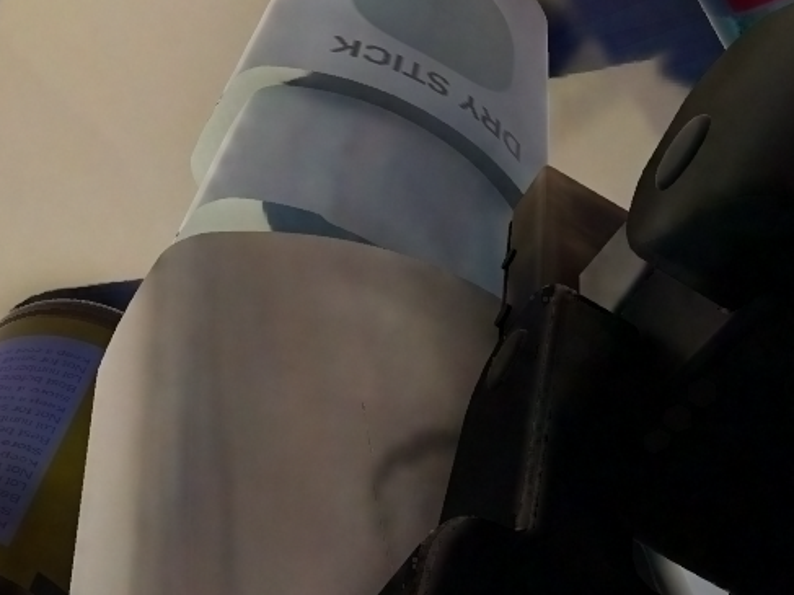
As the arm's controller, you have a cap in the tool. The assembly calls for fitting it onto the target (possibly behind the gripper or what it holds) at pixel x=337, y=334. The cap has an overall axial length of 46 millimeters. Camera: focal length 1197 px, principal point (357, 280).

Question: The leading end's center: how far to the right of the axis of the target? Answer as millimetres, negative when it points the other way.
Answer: +3.7

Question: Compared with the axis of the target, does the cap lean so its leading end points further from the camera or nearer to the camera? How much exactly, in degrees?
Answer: 5° further

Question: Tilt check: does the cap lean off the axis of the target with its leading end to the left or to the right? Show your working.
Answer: Leading end at (361, 403)
10 mm back along its center line: (375, 478)
If it were straight, that would be at (345, 481)
The difference has a component of 27.9 px to the right
At about 12.29 px/mm, that's 27.9 / 12.29 = 2.3 mm
Its rear end leans asin(2.3 / 10) = 13° that way, so its leading end points to the left
Final answer: Left

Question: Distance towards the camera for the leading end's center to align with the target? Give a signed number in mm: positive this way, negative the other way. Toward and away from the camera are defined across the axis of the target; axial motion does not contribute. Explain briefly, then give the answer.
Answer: Leading end at (361, 403), target at (337, 334)
Gap along the axis ≈ 20.4 mm
Pushed straight on, it lands at (387, 275)
Its miss has a component of 68.1 px nearer to the camera
Scale that way ≈ 7.74 px/mm
Offset = 68.1 / 7.74 = 8.8 mm
Final answer: -8.8

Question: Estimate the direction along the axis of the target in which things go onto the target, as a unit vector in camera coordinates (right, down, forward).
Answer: [0.13, -0.56, 0.82]

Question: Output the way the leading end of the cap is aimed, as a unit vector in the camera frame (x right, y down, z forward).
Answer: [-0.11, -0.52, 0.85]

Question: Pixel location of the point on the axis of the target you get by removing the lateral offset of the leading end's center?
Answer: (306, 465)

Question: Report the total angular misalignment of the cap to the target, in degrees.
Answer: 14
